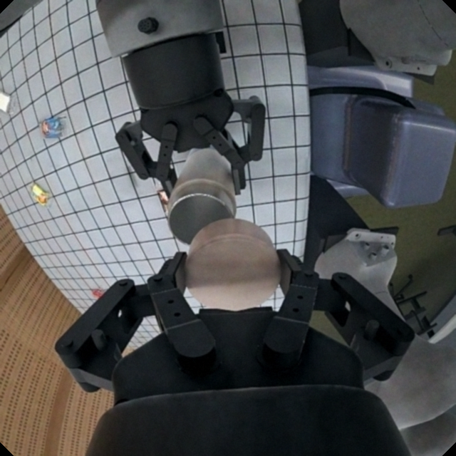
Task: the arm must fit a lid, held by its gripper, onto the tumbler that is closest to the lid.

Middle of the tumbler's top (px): [200, 223]
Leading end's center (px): [231, 258]
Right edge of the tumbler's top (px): [234, 224]
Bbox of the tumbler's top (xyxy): [167, 193, 234, 248]
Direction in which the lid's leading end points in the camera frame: [-0.01, -0.42, 0.91]
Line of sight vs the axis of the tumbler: 36 degrees
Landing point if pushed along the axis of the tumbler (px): [230, 231]
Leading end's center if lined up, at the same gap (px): [196, 250]

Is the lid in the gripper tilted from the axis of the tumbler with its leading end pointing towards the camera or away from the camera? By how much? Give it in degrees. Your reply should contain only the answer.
11 degrees away

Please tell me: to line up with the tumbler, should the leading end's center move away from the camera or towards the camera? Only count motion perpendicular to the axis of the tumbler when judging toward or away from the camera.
Towards

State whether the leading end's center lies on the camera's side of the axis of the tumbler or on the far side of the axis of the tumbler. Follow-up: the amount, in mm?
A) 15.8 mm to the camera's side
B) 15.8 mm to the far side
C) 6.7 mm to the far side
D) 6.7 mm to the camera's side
C

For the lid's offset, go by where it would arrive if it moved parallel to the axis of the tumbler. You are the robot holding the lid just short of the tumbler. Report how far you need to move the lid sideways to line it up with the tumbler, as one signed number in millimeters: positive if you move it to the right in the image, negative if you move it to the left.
-25.6 mm

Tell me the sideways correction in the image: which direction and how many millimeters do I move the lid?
Left, 25.6 mm

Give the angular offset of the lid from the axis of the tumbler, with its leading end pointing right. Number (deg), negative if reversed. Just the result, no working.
1
